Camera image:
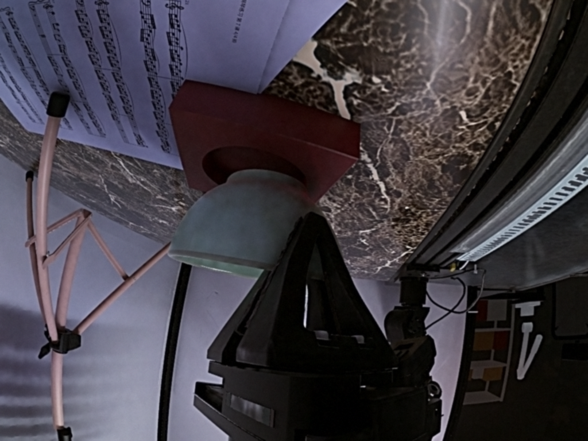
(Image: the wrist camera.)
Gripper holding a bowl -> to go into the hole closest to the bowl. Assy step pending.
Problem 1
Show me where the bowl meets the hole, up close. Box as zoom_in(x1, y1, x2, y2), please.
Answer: zoom_in(110, 70, 370, 330)
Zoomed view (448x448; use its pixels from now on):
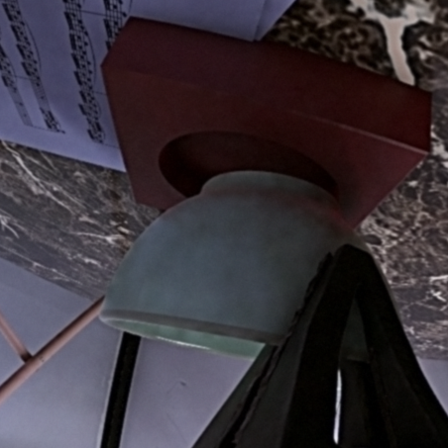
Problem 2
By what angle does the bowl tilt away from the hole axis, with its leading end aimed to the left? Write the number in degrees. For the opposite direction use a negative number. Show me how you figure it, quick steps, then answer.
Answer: Leading end at (270, 202)
50 mm back along its center line: (252, 321)
If it were straight, that would be at (245, 319)
The difference has a component of 7.2 px to the right
At about 2.62 px/mm, that's 7.2 / 2.62 = 2.7 mm
Its back end leans asin(2.7 / 50) = 3° that way, so its leading end points to the left
Final answer: 3
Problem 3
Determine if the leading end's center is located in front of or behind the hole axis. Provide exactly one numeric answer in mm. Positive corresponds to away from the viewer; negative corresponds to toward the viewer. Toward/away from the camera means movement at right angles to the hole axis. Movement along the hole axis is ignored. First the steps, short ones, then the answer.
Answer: Leading end at (270, 202), hole at (247, 185)
Gap along the axis ≈ 3.2 mm
Pushed straight in, it lands at (272, 195)
Its miss has a component of 4.2 px away from the viewer
Scale that way ≈ 1.09 px/mm
Offset = 4.2 / 1.09 = 3.9 mm
Final answer: 3.9
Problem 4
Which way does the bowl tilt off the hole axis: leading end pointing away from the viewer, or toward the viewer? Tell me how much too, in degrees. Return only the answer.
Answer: toward, 3°
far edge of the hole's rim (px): (241, 220)
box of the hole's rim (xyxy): [158, 131, 339, 224]
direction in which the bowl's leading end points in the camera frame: [0.12, -0.95, 0.28]
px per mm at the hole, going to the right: 2.4
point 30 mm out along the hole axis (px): (230, 253)
